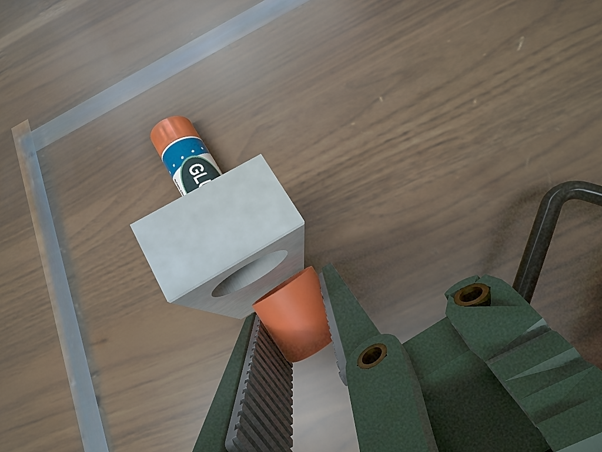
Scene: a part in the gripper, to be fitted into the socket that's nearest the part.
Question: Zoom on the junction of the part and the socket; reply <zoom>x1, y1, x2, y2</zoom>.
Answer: <zoom>170, 210, 350, 390</zoom>
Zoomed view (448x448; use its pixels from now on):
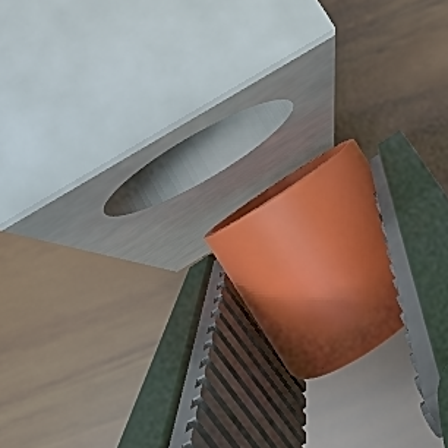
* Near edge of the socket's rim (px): (185,138)
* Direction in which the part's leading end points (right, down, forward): [-0.54, -0.84, 0.05]

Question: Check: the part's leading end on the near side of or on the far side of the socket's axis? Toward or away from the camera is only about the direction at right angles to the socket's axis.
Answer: Far side
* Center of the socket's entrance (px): (201,159)

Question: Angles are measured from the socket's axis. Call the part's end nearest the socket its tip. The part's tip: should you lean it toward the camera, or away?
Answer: away

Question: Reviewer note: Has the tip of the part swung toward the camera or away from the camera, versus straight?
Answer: The tip has swung 12° toward the camera.

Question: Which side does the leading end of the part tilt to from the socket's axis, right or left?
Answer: Left

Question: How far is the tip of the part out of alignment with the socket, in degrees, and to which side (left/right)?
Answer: 2 degrees, left
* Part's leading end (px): (279,186)
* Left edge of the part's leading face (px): (203,236)
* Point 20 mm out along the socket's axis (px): (278,293)

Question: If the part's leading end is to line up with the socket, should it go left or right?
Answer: Left

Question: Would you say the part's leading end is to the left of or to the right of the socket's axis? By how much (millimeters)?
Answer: 7.4 mm right
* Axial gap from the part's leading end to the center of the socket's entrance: 5.4 mm
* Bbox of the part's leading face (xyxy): [203, 138, 353, 237]
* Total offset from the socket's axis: 22.4 mm
